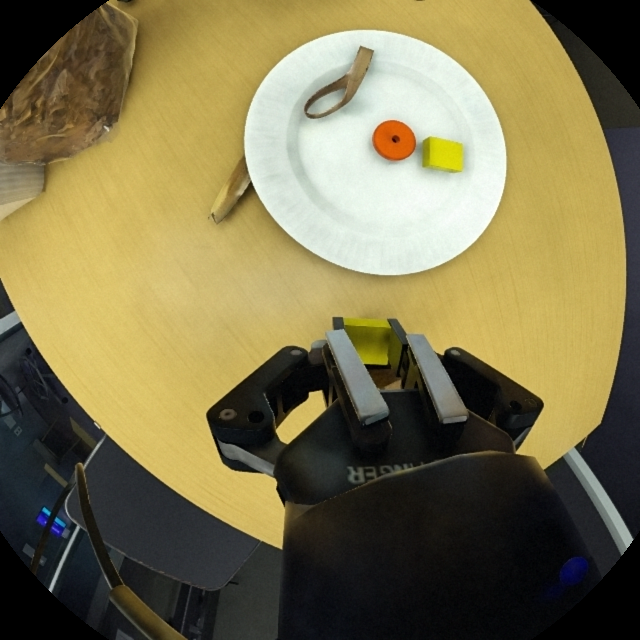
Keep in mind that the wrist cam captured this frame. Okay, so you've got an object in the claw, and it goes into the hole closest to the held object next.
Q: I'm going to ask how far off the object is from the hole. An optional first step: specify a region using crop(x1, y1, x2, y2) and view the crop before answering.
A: crop(320, 270, 440, 390)
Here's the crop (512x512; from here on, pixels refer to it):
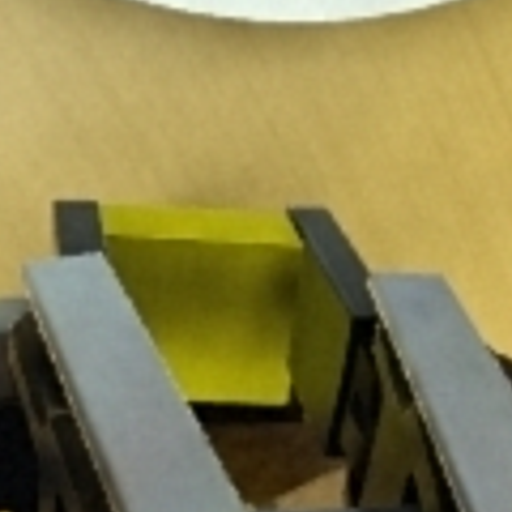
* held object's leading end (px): (183, 381)
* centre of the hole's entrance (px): (222, 400)
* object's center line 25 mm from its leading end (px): (198, 235)
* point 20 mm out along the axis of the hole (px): (235, 291)
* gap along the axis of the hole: 5.4 mm
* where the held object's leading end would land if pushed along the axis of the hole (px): (180, 409)
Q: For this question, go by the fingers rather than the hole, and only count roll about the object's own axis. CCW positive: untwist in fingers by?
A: +5.6°
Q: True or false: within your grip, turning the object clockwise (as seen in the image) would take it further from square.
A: True
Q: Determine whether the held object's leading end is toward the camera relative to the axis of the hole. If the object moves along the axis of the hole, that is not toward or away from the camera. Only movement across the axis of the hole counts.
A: yes
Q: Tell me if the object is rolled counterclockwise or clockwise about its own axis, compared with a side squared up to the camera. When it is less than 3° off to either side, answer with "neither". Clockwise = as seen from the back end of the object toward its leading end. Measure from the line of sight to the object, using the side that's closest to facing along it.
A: counterclockwise
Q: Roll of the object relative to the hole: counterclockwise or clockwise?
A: clockwise
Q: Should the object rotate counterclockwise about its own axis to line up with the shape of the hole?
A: yes
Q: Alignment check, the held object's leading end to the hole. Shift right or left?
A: right
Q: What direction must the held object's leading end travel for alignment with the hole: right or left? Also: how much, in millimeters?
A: right, 6.6 mm
